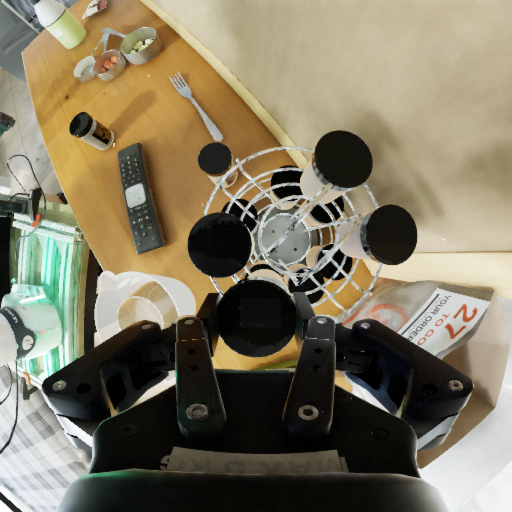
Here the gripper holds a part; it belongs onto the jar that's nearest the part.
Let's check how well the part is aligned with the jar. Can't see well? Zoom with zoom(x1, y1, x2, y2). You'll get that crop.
zoom(190, 220, 340, 370)
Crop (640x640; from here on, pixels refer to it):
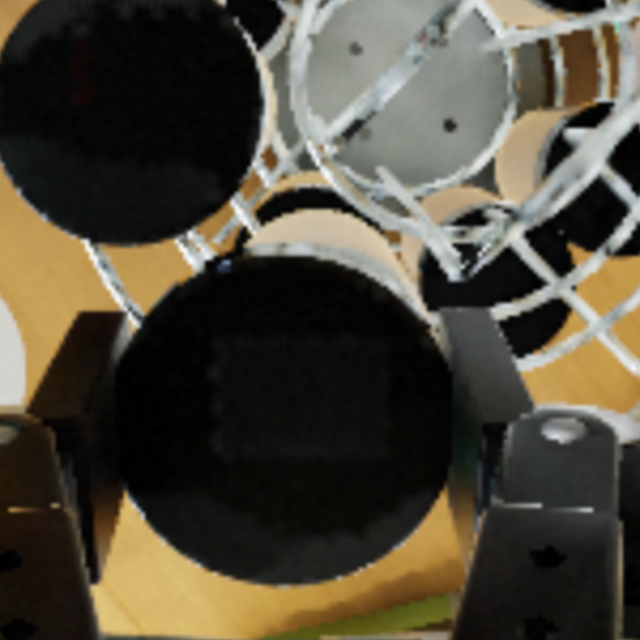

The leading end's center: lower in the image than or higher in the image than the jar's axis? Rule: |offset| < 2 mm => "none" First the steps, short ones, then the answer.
Leading end at (285,403), jar at (318,364)
Gap along the axis ≈ 41.3 mm
Pushed straight on, it lands at (291,340)
Its miss has a component of 24.2 px toward the top of the picture
Scale that way ≈ 5.55 px/mm
Offset = 24.2 / 5.55 = 4.4 mm
So: Higher

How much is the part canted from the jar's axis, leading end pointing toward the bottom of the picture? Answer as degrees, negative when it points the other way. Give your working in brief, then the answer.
Leading end at (285,403)
10 mm back along its center line: (282,424)
If it were straight, that would be at (283,424)
The difference has a component of 0.0 px toward the top of the picture
At about 7.37 px/mm, that's 0.0 / 7.37 = 0.0 mm
Its tail end leans asin(0.0 / 10) = 0° that way
So: 0

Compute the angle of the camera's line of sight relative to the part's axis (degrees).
16

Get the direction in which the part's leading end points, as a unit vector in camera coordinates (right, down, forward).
[0.04, -0.04, 1.00]

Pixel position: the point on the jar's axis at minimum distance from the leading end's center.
(319,433)

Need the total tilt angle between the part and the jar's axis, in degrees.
0
